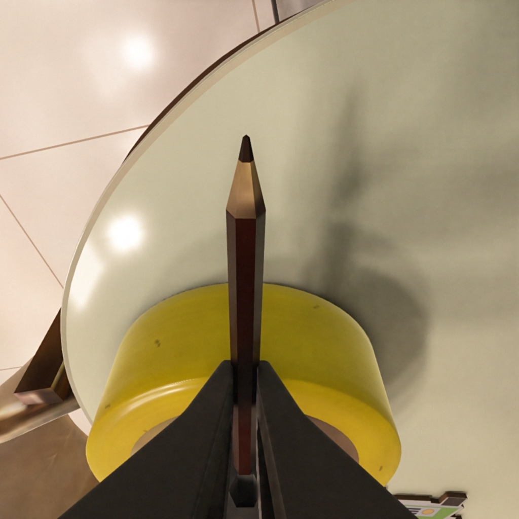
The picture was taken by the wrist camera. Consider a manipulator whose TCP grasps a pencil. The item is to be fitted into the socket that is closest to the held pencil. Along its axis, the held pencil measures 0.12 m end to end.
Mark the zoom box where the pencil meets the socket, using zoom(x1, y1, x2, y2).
zoom(180, 399, 300, 519)
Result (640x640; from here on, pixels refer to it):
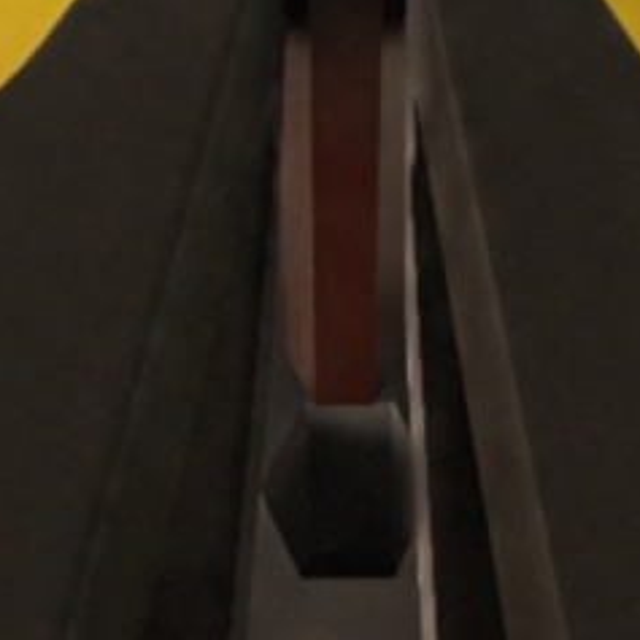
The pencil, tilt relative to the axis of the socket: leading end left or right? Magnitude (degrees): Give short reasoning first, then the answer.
Leading end at (344, 354)
30 mm back along its center line: (346, 113)
If it were straight, that would be at (339, 105)
The difference has a component of 6.3 px right
At about 17.42 px/mm, that's 6.3 / 17.42 = 0.4 mm
Its back end leans asin(0.4 / 30) = 1° that way, so its leading end points left
=> Left, 1°
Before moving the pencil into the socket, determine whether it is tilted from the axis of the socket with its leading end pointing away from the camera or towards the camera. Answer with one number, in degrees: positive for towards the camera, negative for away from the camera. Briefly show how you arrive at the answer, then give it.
Leading end at (344, 354)
30 mm back along its center line: (346, 113)
If it were straight, that would be at (339, 105)
The difference has a component of 8.3 px towards the camera
At about 16.1 px/mm, that's 8.3 / 16.1 = 0.5 mm
Its back end leans asin(0.5 / 30) = 1° that way, so its leading end points away from the camera
=> -1
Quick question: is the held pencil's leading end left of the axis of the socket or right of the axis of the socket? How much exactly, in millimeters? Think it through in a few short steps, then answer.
Leading end at (344, 354), socket at (348, 487)
Gap along the axis ≈ 7.9 mm
Pushed straight in, it lands at (346, 410)
Its miss has a component of 0.8 px left
Scale that way ≈ 14.84 px/mm
Offset = 0.8 / 14.84 = 0.1 mm
=> Left, 0.1 mm
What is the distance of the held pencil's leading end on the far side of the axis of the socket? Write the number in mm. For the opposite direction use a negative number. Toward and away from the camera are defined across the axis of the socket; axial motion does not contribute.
5.0
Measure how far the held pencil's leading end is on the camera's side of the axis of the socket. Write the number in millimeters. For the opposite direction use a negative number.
-5.0
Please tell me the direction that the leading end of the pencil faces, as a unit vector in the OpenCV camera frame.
[-0.03, 0.78, 0.62]
